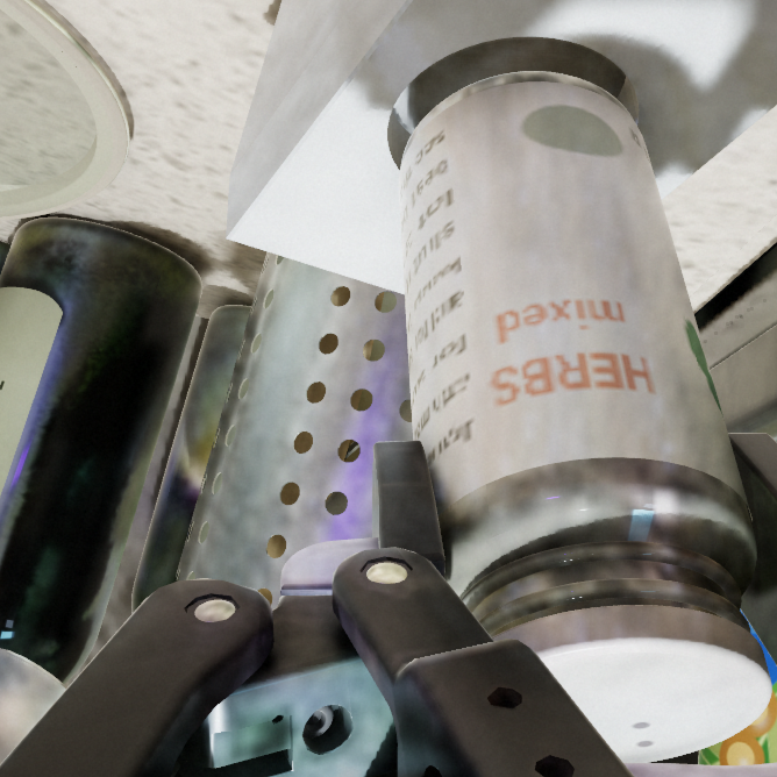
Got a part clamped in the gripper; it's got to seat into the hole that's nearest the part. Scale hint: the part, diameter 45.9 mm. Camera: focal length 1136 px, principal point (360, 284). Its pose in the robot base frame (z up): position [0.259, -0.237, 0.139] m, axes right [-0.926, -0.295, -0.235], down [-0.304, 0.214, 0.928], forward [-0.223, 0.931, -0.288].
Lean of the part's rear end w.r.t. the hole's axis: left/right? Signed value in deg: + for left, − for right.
-1.4
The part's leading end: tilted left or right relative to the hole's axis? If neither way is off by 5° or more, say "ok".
ok
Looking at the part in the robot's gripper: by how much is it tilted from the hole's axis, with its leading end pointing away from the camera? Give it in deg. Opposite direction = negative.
7.0
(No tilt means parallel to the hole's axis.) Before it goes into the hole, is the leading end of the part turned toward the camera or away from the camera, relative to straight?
away
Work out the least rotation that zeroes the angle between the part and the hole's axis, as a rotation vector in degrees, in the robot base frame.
[-7, -2, -2]
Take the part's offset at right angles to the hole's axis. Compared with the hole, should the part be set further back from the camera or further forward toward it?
Further forward
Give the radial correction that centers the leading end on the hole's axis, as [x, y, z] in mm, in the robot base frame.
[2.5, -2.8, -0.8]
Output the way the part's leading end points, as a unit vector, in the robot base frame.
[0.09, 0.48, -0.88]
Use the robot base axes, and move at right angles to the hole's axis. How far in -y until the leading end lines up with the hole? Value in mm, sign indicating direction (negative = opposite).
2.8
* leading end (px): (518, 159)
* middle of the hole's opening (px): (512, 131)
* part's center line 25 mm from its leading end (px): (534, 255)
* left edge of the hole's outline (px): (388, 149)
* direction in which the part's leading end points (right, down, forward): [-0.02, -0.74, 0.67]
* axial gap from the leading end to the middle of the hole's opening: 4.0 mm
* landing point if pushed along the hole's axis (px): (516, 143)
